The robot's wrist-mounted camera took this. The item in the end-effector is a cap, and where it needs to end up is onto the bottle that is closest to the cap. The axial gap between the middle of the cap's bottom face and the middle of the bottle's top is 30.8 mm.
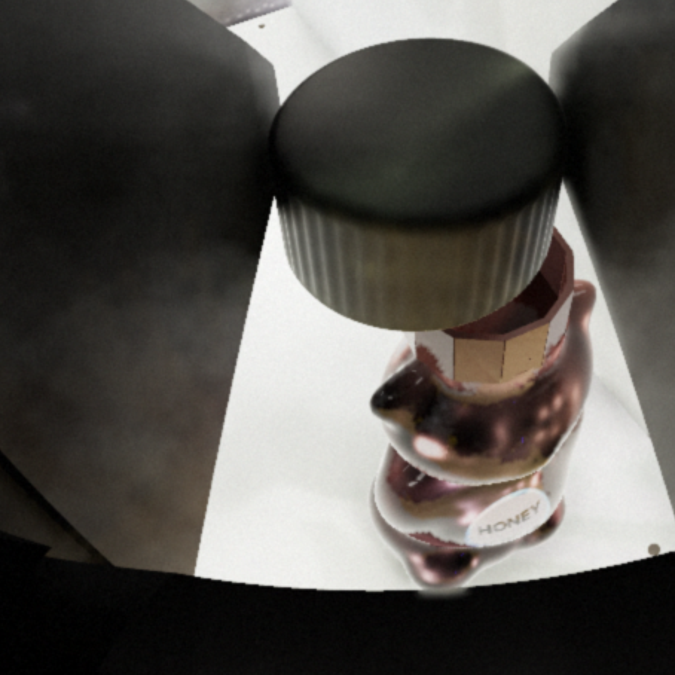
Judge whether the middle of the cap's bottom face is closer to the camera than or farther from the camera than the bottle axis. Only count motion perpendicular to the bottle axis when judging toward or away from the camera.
closer
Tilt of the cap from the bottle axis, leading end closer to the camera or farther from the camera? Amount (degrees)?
1 deg farther
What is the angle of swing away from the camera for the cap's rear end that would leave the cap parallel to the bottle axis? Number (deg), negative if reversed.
+1
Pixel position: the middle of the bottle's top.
(485, 265)
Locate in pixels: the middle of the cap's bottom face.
(417, 219)
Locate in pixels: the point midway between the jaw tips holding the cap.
(406, 88)
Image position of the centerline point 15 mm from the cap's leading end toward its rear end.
(416, 143)
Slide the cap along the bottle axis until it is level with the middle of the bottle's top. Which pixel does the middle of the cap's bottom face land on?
(424, 336)
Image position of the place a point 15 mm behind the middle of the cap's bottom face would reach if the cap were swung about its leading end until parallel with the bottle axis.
(413, 141)
